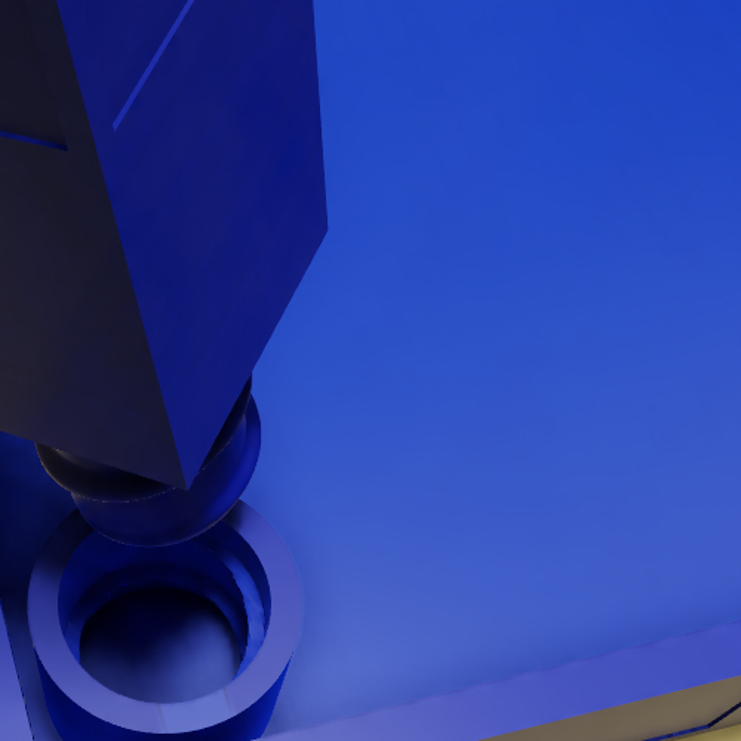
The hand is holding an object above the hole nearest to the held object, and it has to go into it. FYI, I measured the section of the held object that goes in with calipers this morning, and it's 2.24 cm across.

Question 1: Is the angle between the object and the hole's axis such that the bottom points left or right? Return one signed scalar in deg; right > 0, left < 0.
11
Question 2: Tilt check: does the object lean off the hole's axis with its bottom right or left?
Right
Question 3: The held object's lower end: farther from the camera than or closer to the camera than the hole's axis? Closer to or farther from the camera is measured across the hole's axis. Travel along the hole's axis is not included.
Farther
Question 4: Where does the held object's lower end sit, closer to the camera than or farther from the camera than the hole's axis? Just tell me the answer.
Farther
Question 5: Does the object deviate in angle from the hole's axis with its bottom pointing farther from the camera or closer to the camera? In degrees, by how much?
Closer, 6°
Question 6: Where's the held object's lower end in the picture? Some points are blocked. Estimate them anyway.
[160, 471]
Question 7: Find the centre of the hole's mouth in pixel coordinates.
[164, 602]
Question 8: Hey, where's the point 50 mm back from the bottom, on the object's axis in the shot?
[50, 94]
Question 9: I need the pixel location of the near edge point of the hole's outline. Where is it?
[159, 704]
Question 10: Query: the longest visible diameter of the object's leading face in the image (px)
183 px
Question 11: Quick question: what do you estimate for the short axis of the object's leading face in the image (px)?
153 px
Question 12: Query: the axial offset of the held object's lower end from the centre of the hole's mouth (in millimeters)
10 mm
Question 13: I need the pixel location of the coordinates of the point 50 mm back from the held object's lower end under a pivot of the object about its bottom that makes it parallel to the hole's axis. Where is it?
[174, 138]
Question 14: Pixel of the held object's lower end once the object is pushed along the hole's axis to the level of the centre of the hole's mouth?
[159, 511]
